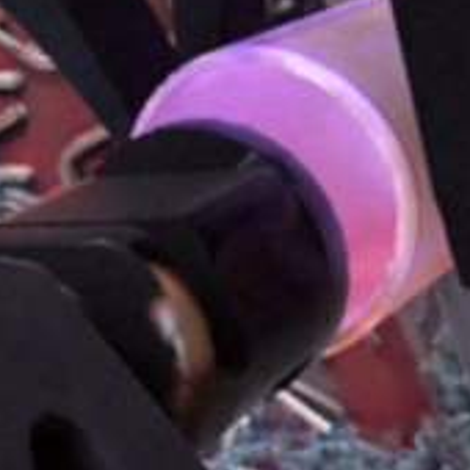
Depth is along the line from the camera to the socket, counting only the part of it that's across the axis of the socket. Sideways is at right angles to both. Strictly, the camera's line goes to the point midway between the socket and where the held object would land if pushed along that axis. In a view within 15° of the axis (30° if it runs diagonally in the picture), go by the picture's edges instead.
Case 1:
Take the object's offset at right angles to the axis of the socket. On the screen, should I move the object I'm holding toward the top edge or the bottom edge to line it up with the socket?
top

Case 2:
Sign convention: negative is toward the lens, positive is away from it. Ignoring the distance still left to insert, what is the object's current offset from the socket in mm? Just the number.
4
